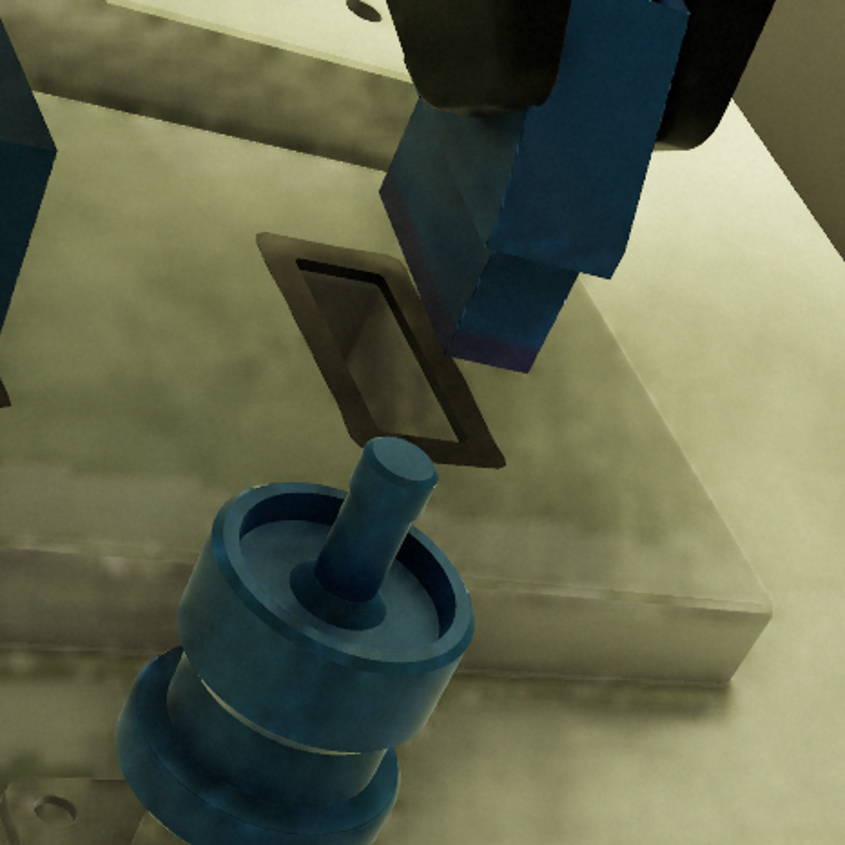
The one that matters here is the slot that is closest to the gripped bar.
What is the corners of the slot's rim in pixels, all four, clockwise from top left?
(291, 256), (382, 274), (471, 444), (377, 431)
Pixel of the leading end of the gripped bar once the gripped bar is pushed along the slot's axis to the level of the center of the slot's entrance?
(414, 360)
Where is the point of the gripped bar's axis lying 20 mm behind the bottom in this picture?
(568, 33)
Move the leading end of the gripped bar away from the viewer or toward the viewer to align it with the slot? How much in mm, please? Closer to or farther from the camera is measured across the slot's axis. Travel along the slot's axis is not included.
Toward, 0.8 mm
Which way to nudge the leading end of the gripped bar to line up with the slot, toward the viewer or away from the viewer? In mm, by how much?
Toward, 0.8 mm
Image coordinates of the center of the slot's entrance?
(380, 349)
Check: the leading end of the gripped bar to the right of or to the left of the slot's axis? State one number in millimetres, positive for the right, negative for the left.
2.5
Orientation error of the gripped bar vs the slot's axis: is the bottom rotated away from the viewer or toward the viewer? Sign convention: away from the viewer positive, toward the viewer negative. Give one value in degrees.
1
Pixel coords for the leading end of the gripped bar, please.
(451, 280)
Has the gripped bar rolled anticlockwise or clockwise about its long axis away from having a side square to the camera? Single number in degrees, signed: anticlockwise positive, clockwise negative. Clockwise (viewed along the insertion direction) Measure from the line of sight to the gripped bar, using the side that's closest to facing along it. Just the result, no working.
29
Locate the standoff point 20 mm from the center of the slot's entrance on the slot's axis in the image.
(488, 111)
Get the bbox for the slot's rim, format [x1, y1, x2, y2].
[291, 256, 471, 444]
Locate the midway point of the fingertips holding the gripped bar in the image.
(569, 135)
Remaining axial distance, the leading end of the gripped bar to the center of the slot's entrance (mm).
7.2 mm
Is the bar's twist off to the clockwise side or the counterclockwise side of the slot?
clockwise
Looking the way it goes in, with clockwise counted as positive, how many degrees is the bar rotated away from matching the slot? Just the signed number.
+5
